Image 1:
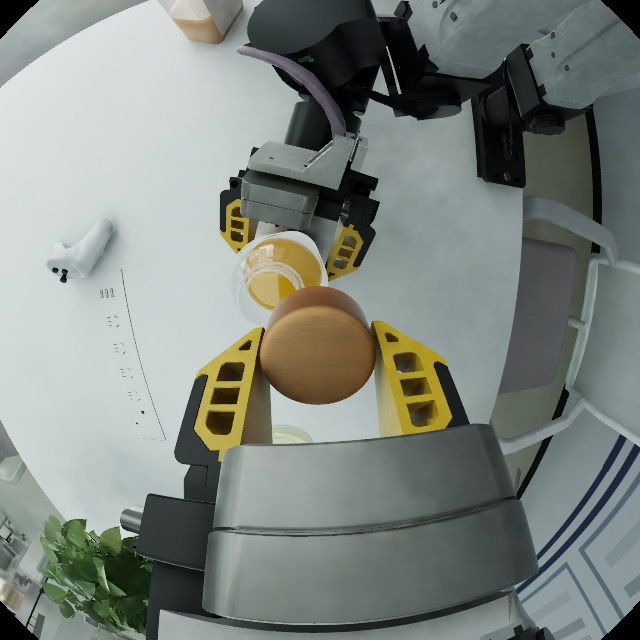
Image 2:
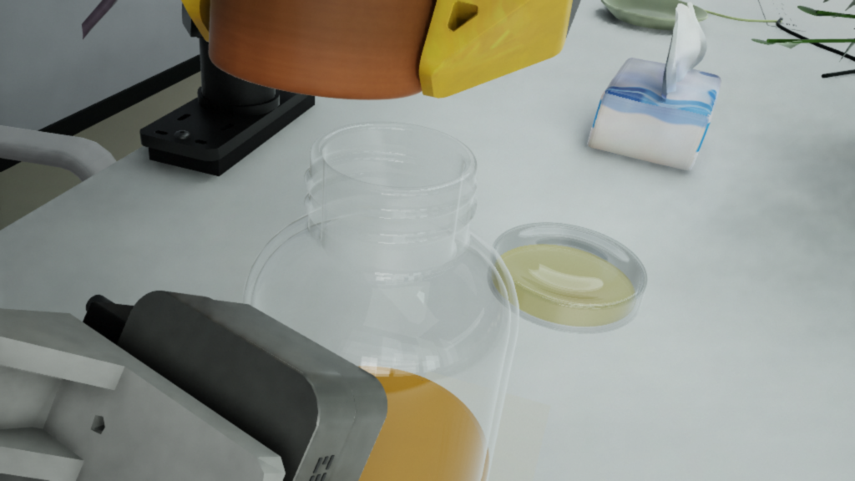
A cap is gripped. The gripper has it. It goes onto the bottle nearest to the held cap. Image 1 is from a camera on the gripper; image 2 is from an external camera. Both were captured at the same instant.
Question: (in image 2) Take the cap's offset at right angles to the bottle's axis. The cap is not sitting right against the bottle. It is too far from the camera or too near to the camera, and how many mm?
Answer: Too far from the camera, by 22.2 mm.
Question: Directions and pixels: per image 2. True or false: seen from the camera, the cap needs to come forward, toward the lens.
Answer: True
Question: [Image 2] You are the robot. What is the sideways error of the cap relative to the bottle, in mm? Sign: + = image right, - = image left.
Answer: -17.2 mm
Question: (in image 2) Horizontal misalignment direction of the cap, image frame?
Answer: left
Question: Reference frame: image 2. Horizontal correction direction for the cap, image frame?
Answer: right
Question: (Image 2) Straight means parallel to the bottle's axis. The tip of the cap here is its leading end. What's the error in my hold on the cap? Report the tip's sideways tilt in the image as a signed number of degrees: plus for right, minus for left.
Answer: -4°
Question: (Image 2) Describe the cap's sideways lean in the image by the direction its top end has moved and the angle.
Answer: Right, 4°
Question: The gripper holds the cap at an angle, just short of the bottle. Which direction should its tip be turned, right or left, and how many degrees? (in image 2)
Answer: Right, 4 degrees
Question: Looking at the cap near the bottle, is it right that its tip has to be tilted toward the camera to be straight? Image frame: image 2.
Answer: No
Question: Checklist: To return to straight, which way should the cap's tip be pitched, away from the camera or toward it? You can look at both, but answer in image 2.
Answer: The tip should be pitched 7° away from the camera.
